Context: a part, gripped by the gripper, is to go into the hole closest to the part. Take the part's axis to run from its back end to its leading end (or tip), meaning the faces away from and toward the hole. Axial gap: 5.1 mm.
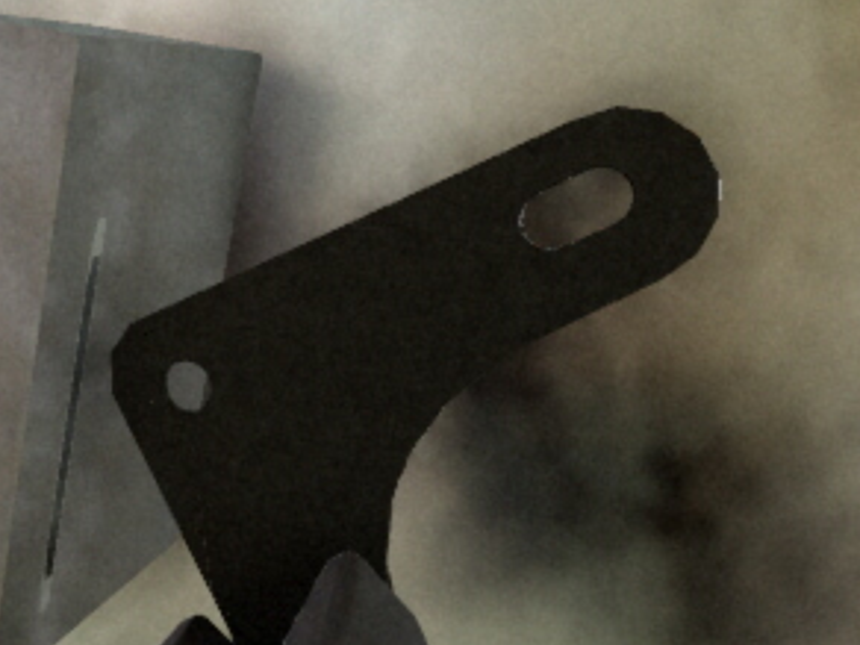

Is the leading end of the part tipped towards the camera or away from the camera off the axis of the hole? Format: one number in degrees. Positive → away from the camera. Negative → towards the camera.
0
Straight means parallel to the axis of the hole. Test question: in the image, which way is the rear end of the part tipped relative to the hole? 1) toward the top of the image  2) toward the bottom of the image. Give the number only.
2
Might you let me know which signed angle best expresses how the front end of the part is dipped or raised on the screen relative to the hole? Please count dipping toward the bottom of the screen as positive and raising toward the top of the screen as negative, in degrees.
-7°
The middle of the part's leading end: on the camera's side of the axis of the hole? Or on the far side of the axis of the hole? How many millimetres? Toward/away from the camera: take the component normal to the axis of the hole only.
5.6 mm to the camera's side
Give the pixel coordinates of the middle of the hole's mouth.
(70,423)
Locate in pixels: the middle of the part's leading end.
(110,352)
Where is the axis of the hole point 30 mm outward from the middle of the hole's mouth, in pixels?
(281,487)
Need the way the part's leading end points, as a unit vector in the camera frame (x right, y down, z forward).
[-0.85, -0.36, 0.39]
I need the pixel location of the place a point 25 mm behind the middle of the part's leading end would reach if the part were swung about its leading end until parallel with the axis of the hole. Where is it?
(294,403)
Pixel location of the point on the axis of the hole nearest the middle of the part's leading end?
(103,433)
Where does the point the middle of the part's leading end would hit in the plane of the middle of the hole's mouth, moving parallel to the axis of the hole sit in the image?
(76,343)
